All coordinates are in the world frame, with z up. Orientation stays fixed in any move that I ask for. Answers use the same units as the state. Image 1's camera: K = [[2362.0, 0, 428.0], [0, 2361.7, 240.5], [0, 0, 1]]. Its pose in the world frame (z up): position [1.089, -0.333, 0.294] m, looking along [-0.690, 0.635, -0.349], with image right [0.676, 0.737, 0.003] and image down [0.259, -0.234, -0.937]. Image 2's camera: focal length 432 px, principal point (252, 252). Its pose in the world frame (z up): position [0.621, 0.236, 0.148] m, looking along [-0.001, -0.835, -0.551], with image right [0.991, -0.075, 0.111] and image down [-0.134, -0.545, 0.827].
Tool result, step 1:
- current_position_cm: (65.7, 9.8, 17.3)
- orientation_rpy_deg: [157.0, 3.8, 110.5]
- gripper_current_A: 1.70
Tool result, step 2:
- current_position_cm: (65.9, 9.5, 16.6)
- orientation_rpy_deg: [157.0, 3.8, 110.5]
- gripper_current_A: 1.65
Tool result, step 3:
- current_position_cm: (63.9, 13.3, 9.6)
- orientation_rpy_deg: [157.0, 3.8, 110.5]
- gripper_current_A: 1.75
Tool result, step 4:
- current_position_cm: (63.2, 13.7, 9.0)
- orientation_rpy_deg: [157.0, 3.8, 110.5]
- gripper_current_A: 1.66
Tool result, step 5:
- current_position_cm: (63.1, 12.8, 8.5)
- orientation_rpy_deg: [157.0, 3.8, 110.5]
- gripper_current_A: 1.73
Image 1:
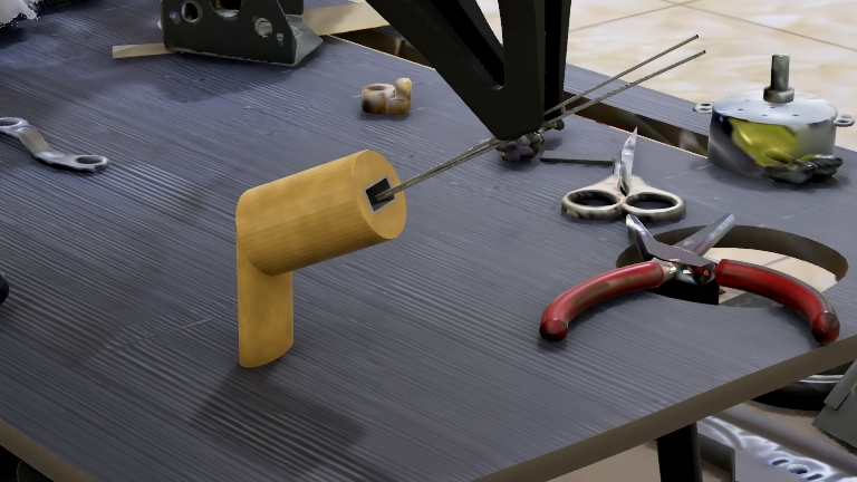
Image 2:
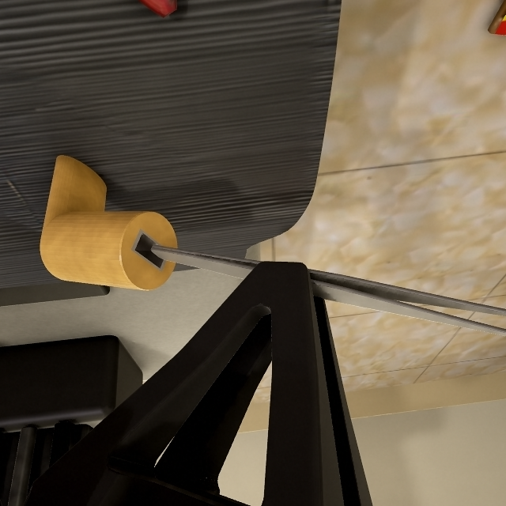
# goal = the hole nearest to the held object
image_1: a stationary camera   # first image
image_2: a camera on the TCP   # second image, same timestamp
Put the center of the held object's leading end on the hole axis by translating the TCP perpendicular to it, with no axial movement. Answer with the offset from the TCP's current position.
(-0.1, 0.1, 0.0)
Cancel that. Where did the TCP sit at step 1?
(65.7, 9.8, 17.3)
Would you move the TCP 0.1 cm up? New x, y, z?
(63.1, 12.8, 8.6)
